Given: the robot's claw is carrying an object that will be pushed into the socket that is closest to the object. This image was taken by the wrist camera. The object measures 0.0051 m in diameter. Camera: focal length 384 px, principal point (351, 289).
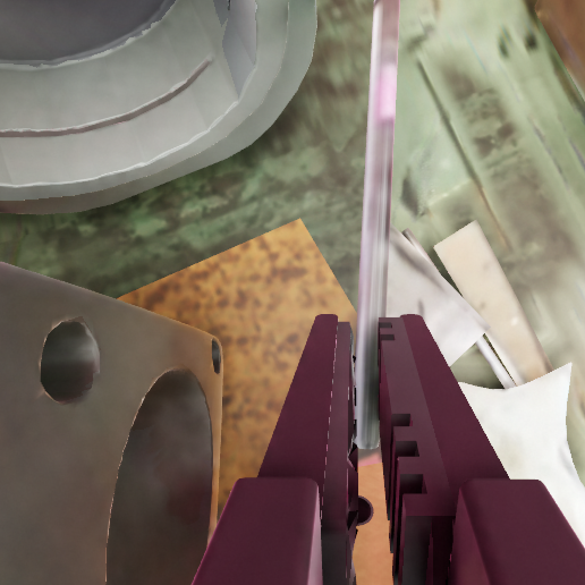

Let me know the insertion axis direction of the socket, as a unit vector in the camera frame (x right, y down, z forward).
[-0.07, 0.95, 0.32]
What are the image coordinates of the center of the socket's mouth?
(355, 509)
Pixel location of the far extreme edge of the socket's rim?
(357, 496)
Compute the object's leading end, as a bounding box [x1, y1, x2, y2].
[350, 440, 380, 450]
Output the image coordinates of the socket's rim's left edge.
(340, 507)
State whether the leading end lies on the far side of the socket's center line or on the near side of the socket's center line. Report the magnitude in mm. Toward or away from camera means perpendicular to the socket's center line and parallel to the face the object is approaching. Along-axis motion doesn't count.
near side, 3 mm
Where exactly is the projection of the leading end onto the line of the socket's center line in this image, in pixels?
(363, 432)
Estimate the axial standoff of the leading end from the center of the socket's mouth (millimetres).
18 mm
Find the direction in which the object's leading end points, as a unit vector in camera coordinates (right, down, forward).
[-0.05, 0.99, -0.09]
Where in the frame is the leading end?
(365, 445)
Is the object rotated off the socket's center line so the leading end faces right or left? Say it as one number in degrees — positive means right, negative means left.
3
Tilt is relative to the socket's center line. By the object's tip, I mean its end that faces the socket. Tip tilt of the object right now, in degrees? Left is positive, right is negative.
-3°
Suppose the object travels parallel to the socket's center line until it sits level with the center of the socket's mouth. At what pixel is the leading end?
(356, 524)
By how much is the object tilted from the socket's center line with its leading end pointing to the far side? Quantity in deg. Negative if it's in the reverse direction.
-23
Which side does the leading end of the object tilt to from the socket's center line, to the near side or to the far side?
near side
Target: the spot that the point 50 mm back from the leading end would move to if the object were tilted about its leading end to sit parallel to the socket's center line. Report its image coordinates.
(398, 128)
